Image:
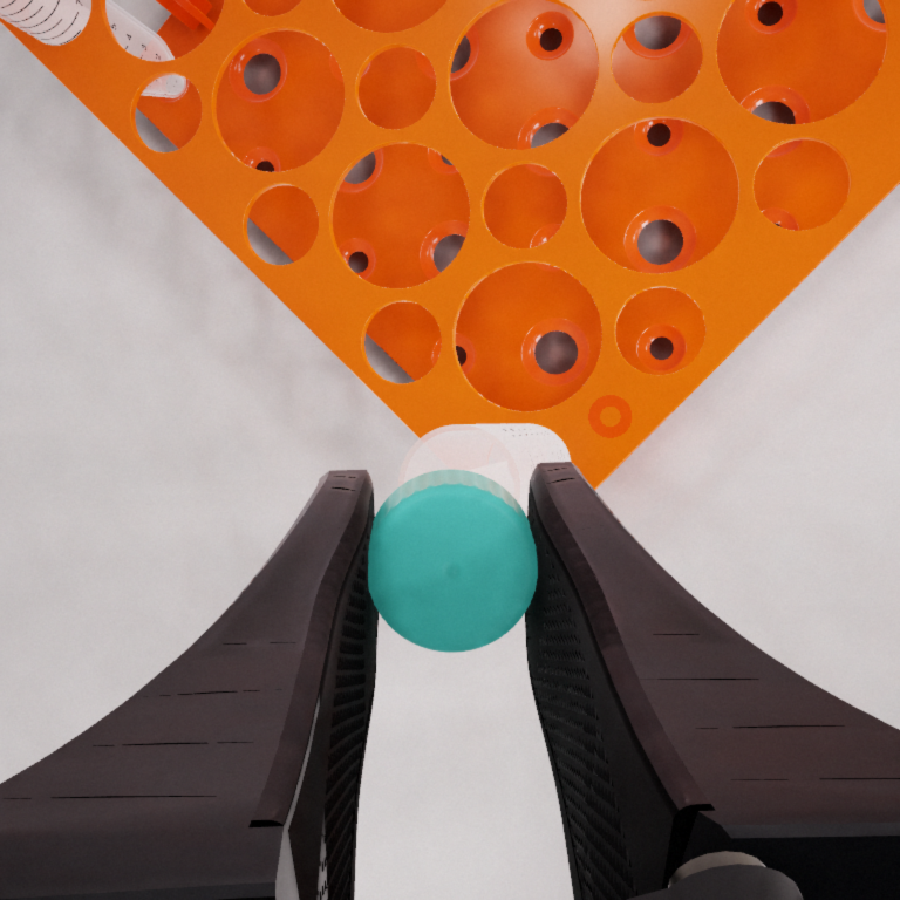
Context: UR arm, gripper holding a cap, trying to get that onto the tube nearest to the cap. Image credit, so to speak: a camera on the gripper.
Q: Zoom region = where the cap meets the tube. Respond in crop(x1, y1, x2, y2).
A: crop(250, 300, 610, 660)
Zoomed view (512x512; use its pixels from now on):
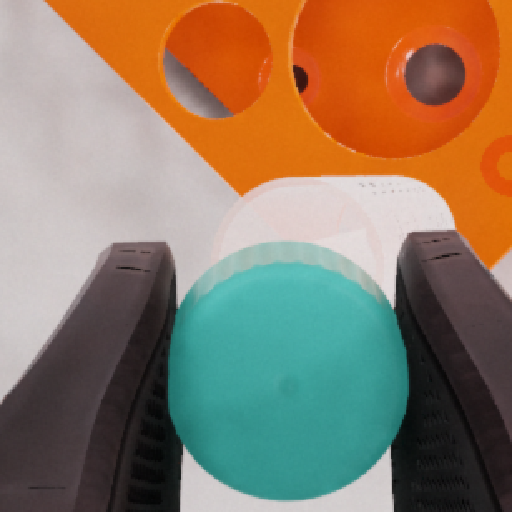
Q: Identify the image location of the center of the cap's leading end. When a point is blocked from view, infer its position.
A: (285, 357)
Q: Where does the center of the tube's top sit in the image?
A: (296, 266)
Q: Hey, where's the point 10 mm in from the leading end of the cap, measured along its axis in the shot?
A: (287, 384)
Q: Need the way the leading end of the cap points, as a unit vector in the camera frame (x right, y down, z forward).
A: [-0.02, -0.11, 0.99]
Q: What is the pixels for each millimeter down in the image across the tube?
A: 10.6
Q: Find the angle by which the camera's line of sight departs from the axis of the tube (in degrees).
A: 13.7°
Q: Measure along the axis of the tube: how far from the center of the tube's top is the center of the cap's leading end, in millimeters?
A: Hard to tell from nearly end-on: roughly 0 to 9 mm. A side view would help.
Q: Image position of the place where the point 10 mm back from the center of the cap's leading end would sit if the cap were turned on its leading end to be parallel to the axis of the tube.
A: (257, 375)
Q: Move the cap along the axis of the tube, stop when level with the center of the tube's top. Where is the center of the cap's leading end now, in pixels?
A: (300, 347)
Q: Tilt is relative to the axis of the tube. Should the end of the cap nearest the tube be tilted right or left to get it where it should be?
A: right
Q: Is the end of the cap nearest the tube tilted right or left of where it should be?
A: left
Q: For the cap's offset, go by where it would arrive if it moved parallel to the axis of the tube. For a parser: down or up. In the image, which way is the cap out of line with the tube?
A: down
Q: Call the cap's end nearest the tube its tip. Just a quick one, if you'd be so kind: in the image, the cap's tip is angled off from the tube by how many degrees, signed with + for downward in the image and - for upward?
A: -3.9°
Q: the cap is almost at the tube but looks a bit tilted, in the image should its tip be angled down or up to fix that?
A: its tip should be angled down.
